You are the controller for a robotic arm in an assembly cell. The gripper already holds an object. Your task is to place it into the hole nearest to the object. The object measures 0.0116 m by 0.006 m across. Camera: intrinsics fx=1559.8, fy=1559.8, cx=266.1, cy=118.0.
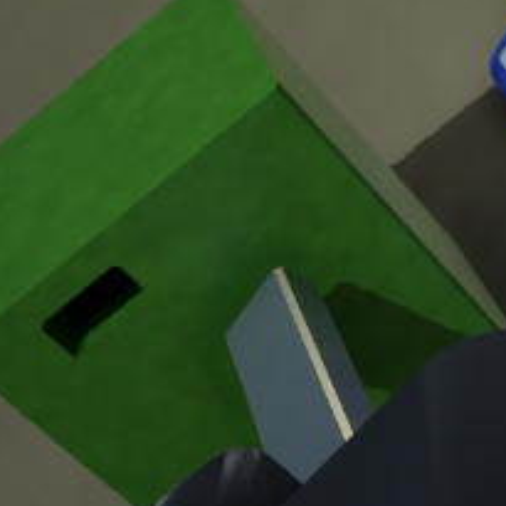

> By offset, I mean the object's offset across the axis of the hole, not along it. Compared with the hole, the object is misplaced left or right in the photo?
Right
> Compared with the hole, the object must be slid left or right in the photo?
Left
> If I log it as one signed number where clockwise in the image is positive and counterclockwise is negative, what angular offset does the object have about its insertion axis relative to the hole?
-16.8°
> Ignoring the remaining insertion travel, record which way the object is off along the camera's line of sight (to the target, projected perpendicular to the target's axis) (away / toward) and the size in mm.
Away, 5.1 mm
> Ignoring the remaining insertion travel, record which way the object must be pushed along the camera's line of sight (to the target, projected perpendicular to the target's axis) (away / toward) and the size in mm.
Toward, 5.1 mm
